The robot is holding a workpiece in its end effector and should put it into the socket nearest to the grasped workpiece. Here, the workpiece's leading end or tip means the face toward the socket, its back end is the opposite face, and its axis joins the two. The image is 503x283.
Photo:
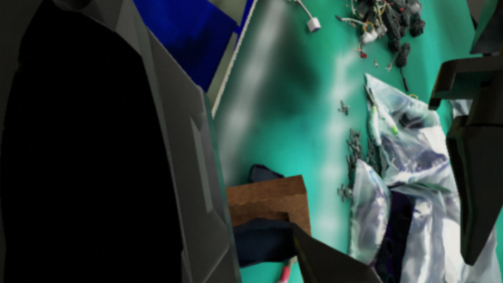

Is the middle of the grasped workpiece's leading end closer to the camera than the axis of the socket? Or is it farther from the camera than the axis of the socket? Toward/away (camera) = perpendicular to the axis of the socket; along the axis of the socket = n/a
closer
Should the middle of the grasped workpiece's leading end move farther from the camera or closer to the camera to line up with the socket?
farther
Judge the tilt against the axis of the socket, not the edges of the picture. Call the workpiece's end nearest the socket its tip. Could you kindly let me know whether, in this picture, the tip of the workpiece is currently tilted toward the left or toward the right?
The tip is tilted toward the right.
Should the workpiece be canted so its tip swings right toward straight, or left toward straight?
Left
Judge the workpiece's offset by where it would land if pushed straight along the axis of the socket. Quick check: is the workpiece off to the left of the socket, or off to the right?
It's off to the right.
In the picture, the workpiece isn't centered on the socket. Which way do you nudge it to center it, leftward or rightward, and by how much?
Leftward, 2.9 mm
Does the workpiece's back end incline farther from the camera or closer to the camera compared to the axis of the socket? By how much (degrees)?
23° closer
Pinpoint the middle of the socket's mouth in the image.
[255, 227]
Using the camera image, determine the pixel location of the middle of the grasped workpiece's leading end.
[259, 230]
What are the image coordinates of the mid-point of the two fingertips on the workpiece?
[256, 235]
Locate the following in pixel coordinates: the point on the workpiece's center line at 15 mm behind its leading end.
[258, 241]
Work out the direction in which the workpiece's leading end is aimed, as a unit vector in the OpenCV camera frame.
[0.08, -0.26, 0.96]
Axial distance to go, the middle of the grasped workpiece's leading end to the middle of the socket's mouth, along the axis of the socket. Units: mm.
7.0 mm
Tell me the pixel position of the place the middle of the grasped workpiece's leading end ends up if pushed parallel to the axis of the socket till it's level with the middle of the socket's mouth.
[259, 223]
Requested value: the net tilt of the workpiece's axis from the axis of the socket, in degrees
24
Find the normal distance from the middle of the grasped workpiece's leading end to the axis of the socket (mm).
5.1
